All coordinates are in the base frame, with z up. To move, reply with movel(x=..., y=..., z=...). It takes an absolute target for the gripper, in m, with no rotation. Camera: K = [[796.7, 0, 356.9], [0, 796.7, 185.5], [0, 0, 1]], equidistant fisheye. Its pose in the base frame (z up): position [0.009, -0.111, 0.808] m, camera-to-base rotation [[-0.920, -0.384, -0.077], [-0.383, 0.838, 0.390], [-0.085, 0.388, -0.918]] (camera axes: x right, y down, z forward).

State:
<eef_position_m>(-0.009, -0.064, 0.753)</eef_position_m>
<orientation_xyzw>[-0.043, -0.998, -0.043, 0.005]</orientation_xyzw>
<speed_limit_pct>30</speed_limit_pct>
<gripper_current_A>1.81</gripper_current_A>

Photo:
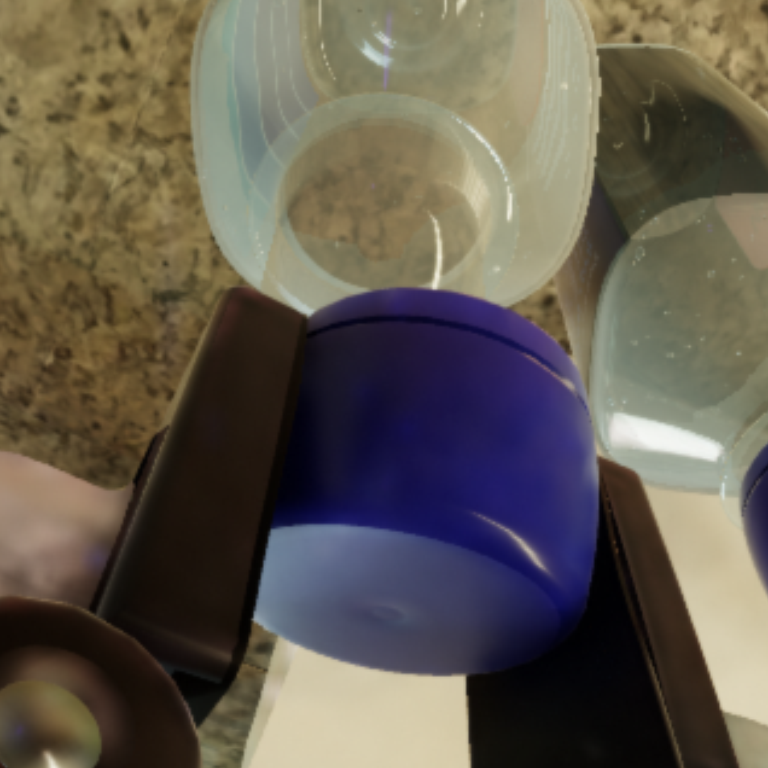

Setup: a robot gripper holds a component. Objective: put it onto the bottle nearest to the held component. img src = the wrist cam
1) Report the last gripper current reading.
1.81 A

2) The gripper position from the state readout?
(-0.009, -0.064, 0.753)

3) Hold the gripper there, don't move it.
movel(x=-0.009, y=-0.064, z=0.753)

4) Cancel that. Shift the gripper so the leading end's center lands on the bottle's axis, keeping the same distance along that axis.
movel(x=-0.002, y=-0.065, z=0.753)
